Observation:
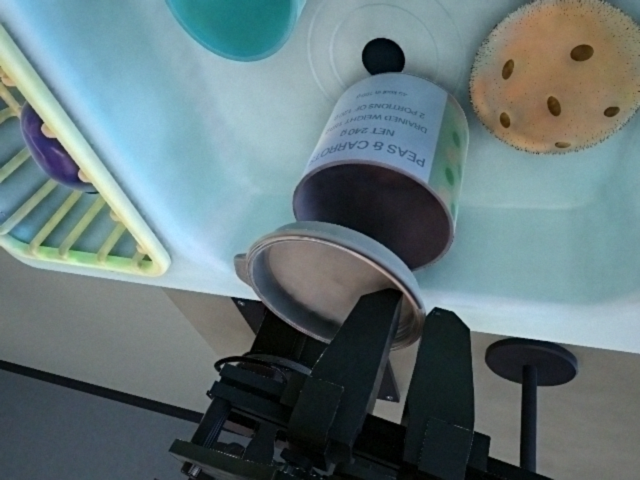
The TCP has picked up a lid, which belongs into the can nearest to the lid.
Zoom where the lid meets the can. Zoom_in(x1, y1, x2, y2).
zoom_in(230, 90, 540, 400)
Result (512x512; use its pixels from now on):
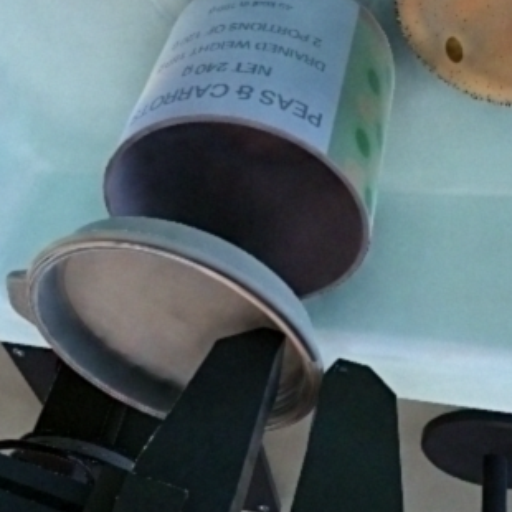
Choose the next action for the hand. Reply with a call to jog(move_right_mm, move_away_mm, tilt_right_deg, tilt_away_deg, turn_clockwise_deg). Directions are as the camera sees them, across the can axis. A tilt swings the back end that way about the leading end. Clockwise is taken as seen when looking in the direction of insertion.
jog(4.4, -2.4, 4, 1, 0)
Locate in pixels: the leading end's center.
[179, 313]
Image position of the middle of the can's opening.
[230, 221]
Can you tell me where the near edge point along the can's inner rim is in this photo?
[261, 130]
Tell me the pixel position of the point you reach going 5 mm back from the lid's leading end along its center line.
[171, 332]
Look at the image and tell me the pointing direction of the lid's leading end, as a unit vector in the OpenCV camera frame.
[0.36, -0.72, 0.59]
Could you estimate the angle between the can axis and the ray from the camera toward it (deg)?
49.9
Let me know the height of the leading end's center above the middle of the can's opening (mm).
26.9
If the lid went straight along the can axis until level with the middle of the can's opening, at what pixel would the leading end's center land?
[210, 221]
